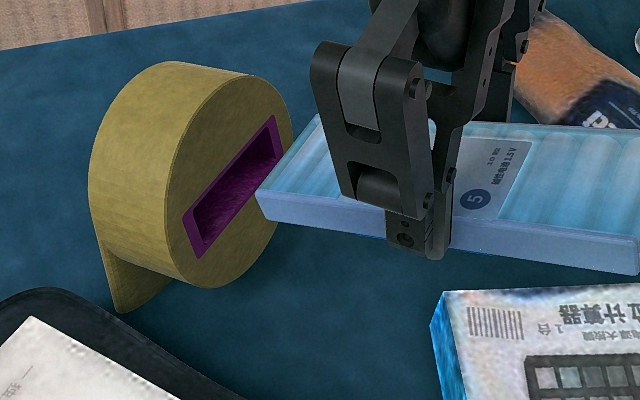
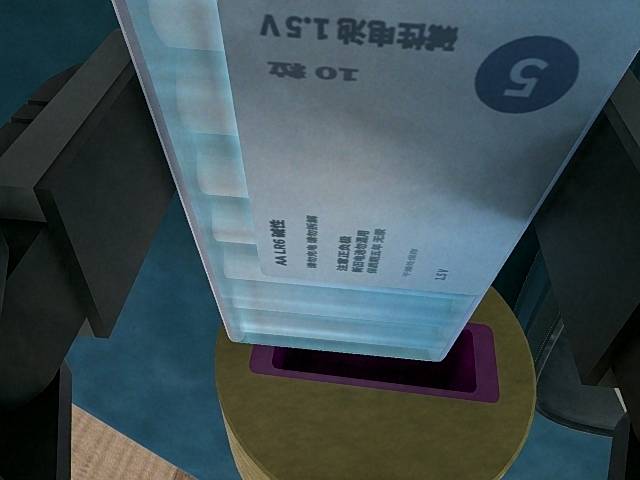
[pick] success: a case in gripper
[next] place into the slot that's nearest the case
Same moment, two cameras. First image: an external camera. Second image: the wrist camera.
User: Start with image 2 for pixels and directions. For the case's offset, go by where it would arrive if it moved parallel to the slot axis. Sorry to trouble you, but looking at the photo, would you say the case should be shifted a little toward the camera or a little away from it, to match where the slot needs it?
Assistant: away

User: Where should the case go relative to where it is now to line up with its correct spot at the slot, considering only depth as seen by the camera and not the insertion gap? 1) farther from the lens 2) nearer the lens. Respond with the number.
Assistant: 1

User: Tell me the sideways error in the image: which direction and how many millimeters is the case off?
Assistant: Left, 11.2 mm

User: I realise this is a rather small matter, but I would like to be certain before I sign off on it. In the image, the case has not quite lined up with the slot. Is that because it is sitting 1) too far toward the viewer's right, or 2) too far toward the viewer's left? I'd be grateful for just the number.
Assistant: 2

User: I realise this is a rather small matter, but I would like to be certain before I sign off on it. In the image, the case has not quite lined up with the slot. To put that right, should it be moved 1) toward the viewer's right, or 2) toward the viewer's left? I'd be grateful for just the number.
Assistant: 1

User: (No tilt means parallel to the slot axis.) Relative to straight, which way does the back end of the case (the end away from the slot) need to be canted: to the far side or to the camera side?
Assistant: Far side
